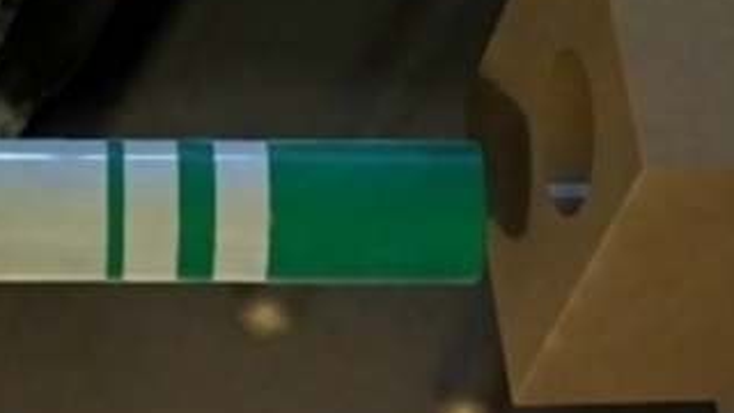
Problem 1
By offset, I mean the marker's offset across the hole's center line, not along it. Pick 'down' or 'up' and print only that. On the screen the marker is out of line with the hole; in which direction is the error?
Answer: down

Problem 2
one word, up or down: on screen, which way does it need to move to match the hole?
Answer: up

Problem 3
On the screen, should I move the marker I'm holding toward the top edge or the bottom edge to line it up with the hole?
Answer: top

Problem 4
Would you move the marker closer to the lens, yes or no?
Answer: Yes

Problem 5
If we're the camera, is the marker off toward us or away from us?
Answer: away from us

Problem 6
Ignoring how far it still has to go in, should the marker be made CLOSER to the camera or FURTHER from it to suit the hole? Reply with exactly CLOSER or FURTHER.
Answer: CLOSER

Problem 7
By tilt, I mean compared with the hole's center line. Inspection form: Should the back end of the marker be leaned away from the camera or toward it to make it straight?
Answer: The back end should be leaned 8° toward the camera.
